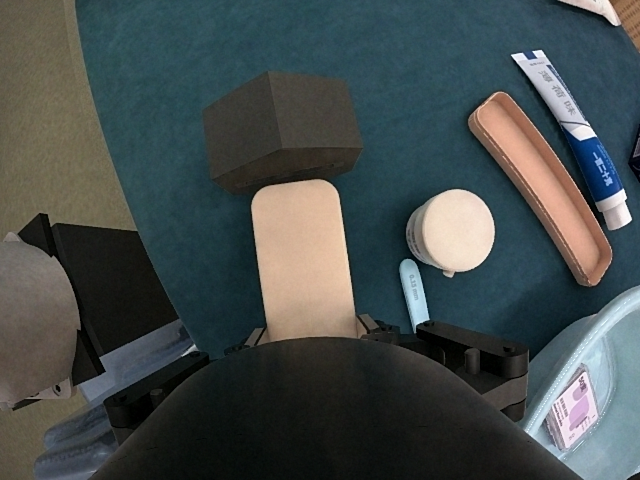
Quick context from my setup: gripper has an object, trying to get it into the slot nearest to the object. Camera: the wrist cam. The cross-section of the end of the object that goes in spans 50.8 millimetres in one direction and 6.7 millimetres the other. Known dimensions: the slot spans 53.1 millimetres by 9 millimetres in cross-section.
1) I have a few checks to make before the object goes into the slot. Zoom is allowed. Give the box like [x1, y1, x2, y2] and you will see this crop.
[150, 90, 440, 380]
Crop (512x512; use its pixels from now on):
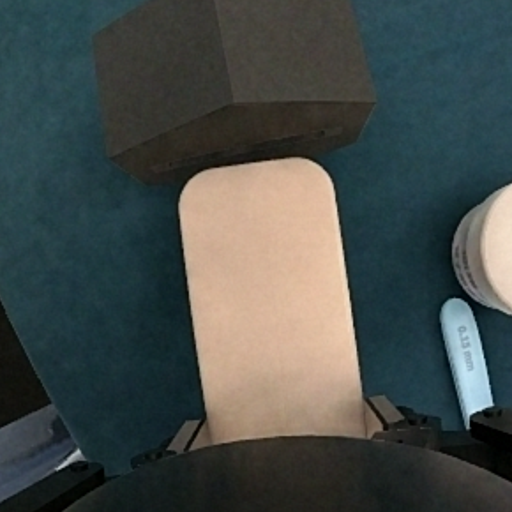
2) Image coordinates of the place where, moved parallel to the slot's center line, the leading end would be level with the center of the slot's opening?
(248, 146)
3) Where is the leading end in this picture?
(251, 163)
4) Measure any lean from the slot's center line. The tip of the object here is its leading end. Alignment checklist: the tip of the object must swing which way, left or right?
left
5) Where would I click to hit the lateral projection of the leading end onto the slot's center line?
(250, 165)
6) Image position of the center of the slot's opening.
(246, 148)
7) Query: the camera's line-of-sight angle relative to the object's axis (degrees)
76°
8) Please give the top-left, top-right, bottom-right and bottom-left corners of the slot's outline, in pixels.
(166, 162), (325, 129), (323, 136), (172, 168)
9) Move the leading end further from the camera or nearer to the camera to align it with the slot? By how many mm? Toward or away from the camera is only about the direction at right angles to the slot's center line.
Can't tell exactly from this view: somewhere between 2 mm nearer and 9 mm further. A closer look or another angle would help.
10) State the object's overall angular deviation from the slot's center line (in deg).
4°
